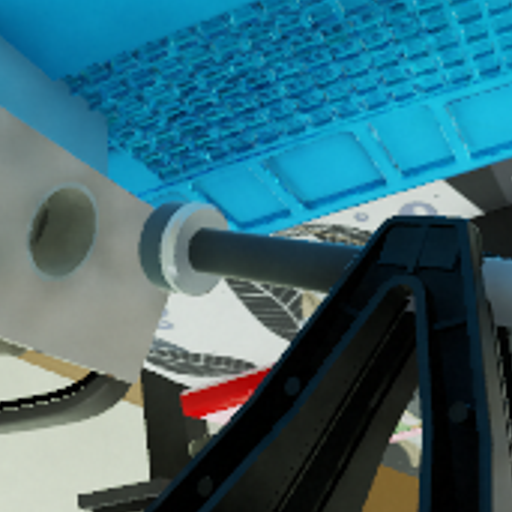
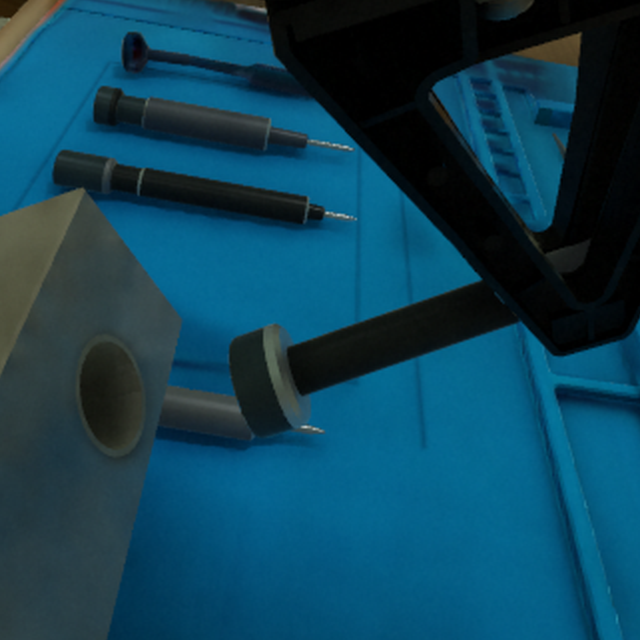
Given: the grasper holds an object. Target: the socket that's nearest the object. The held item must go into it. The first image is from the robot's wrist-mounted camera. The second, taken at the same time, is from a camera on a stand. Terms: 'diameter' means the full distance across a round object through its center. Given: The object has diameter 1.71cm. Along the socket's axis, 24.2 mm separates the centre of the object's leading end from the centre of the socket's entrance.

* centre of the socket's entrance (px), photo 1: (63, 232)
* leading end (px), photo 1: (169, 245)
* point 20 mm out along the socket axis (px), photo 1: (137, 256)
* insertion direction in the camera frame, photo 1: [-0.89, -0.24, 0.38]
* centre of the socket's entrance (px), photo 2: (112, 393)
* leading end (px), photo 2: (245, 388)
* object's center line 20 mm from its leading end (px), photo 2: (357, 350)
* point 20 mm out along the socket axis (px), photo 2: (213, 366)
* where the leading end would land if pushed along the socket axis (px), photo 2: (121, 420)
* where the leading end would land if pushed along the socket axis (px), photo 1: (79, 217)
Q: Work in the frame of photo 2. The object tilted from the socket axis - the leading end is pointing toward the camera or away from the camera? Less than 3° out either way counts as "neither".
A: toward
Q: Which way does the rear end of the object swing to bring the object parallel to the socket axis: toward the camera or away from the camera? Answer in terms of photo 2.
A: toward
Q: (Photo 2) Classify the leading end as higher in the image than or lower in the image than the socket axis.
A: lower
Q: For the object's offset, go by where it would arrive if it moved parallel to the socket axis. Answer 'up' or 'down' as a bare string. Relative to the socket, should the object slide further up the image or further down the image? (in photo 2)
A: up
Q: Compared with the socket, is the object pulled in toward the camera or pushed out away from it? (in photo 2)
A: Pushed out
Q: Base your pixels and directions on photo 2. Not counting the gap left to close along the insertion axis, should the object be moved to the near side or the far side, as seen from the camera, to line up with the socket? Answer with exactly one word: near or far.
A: near
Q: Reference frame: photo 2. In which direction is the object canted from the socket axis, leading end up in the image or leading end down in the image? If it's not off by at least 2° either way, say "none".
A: down
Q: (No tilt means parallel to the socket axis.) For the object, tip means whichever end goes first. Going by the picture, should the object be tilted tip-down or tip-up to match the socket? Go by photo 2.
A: tip-up
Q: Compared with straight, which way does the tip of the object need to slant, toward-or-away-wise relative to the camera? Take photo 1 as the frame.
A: Toward the camera
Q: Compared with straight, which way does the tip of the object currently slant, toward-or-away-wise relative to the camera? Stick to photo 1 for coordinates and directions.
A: Away from the camera
